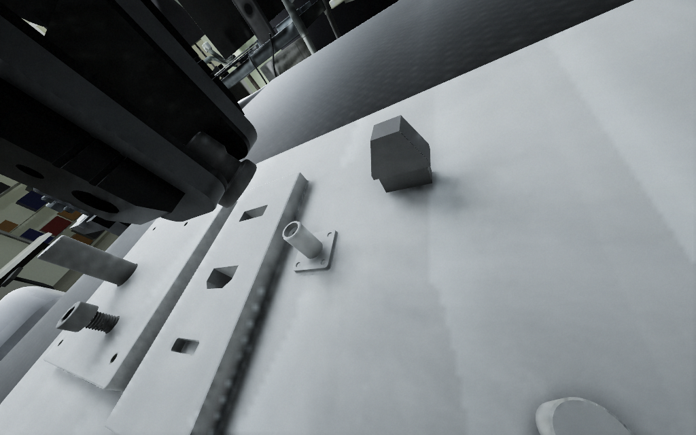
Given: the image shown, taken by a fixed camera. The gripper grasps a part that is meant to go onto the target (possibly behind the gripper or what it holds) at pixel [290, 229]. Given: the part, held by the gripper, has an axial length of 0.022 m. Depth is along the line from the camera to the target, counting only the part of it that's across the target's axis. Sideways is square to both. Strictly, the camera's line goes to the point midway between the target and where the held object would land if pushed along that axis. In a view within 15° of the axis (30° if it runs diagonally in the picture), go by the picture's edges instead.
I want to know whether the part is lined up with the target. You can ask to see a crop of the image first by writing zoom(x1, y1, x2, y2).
zoom(200, 140, 330, 270)
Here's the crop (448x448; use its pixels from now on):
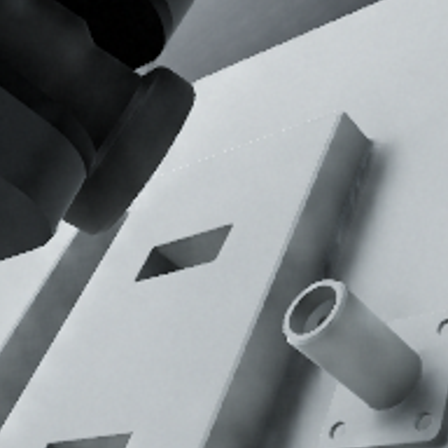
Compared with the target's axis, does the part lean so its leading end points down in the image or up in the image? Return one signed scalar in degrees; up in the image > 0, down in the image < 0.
11
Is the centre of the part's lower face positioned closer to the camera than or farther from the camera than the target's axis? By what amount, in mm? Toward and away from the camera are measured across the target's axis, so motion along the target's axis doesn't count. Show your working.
Leading end at (147, 161), target at (312, 309)
Gap along the axis ≈ 23.7 mm
Pushed straight on, it lands at (328, 318)
Its miss has a component of 17.6 px closer to the camera
Scale that way ≈ 5.42 px/mm
Offset = 17.6 / 5.42 = 3.2 mm
=> 3.2 mm closer
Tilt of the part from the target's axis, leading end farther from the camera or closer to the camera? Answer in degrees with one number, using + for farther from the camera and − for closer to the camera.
-12
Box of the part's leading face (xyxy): [96, 88, 199, 239]
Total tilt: 16 degrees
